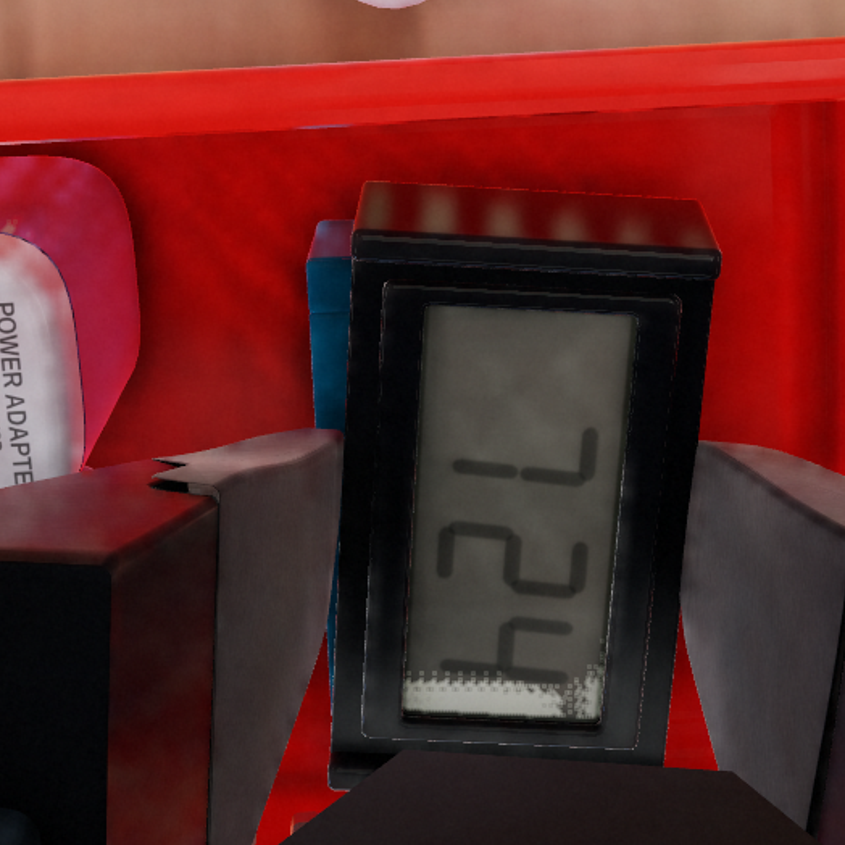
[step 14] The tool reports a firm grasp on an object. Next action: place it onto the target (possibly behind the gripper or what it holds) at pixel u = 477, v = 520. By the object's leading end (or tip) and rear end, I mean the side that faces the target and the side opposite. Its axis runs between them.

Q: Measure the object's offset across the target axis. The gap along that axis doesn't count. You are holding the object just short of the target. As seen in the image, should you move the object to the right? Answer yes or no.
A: No
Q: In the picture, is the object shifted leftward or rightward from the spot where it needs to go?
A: It's shifted rightward.
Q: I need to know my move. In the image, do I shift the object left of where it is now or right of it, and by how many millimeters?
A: Left of it, 4.0 mm
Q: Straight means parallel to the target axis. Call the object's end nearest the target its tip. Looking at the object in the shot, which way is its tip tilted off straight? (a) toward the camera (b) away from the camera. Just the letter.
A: a
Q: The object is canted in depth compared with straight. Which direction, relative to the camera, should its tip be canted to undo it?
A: Away from the camera
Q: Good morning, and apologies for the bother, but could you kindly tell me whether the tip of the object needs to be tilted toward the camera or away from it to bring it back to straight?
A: Away
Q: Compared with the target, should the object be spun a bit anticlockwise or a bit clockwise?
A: anticlockwise
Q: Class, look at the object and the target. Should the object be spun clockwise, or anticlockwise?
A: anticlockwise
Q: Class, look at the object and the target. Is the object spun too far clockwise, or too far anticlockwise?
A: clockwise
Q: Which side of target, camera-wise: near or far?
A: Near.
